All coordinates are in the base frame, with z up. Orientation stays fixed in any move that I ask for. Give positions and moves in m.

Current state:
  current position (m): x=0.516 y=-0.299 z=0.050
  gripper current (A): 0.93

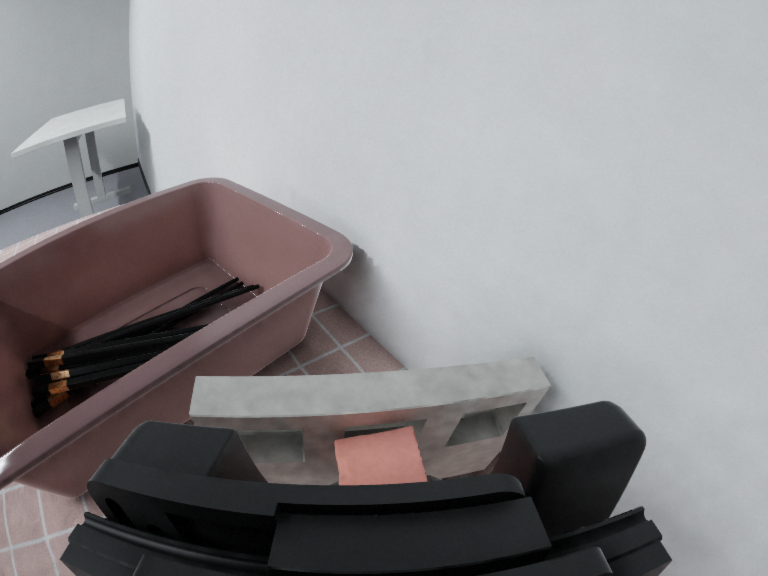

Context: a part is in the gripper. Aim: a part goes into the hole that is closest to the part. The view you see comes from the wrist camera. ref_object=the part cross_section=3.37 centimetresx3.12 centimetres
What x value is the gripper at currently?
0.516 m
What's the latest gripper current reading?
0.93 A
